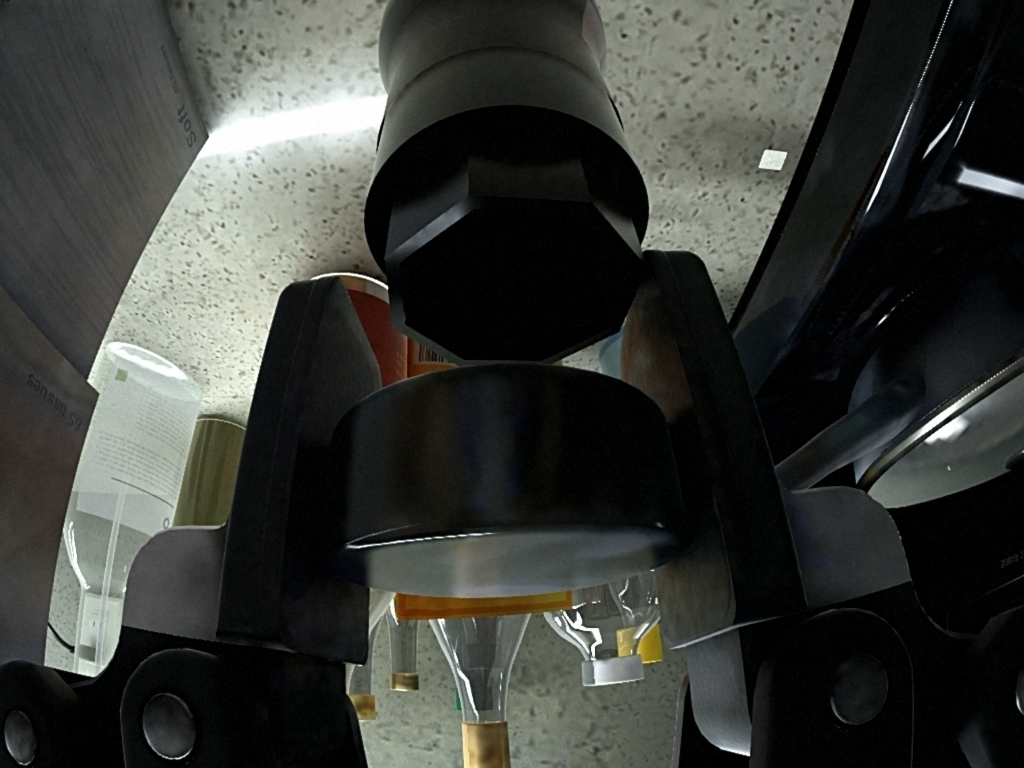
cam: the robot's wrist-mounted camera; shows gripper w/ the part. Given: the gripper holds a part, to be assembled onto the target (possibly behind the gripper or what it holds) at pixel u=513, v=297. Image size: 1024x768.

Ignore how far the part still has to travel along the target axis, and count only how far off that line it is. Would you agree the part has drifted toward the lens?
No
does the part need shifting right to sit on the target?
yes
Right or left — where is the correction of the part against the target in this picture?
Right
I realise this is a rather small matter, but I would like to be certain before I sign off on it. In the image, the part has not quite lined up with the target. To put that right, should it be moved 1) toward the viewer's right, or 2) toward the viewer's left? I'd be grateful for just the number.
1
